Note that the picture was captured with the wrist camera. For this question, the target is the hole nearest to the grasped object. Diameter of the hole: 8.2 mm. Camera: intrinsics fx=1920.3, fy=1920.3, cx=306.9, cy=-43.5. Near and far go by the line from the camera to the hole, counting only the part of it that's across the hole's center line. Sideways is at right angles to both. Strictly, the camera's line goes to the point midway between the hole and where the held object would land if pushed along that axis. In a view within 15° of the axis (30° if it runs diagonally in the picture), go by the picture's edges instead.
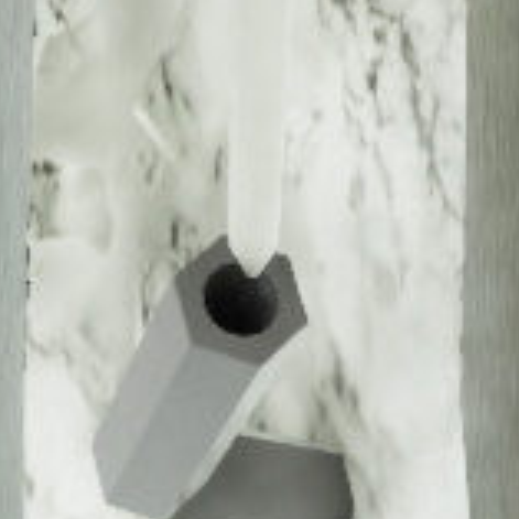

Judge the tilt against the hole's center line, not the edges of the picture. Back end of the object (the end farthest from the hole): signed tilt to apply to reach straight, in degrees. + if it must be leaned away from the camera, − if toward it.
8°
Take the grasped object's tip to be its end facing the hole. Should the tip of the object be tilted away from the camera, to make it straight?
No
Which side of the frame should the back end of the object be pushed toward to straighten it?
Right
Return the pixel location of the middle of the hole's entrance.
(241,299)
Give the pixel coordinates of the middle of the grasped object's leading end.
(252,271)
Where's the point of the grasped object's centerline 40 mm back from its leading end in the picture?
(258,85)
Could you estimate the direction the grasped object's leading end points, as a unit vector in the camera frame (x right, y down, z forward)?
[-0.04, 0.52, 0.85]
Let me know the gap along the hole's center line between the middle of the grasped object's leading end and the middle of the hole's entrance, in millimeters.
7.3 mm
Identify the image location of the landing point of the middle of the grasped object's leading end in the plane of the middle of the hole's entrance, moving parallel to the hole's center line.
(235,301)
